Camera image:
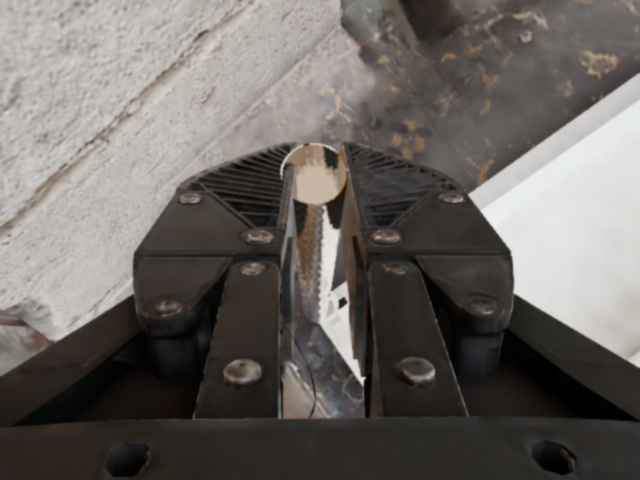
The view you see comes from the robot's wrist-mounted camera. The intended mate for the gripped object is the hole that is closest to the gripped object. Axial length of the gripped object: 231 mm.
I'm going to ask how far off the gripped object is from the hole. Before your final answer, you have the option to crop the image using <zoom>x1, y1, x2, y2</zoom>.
<zoom>260, 260, 360, 360</zoom>
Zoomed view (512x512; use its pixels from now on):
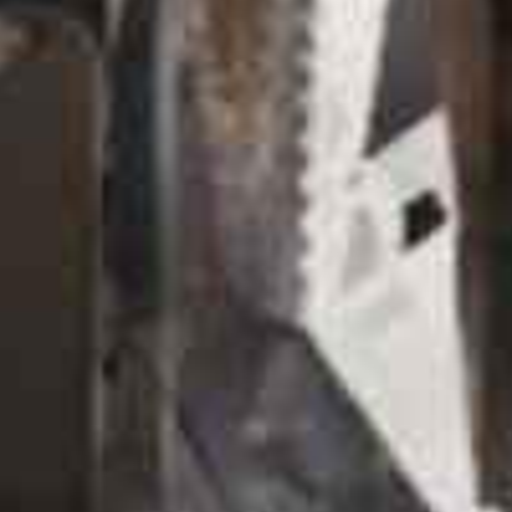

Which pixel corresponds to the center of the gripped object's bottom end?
(285, 256)

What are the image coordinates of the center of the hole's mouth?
(324, 229)

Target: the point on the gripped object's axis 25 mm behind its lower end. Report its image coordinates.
(285, 228)

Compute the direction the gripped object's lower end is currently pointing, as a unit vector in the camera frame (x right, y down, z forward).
[-0.01, 0.26, 0.96]

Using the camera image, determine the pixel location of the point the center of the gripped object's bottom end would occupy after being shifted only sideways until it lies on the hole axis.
(324, 226)

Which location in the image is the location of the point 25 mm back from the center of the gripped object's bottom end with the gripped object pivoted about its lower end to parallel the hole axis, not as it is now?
(284, 241)

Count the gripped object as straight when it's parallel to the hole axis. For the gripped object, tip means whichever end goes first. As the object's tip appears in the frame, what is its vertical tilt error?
Tip tilted down

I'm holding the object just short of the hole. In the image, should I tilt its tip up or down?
Up

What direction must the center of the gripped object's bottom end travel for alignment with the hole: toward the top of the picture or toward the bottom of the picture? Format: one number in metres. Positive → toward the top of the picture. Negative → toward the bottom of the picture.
0.0039

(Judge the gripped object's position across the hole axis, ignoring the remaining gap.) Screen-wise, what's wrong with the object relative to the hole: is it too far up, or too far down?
It's too far down on the screen.

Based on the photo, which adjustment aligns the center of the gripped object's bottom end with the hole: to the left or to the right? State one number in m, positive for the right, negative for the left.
0.0050

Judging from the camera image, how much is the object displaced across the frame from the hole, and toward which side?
5.0 mm toward the left
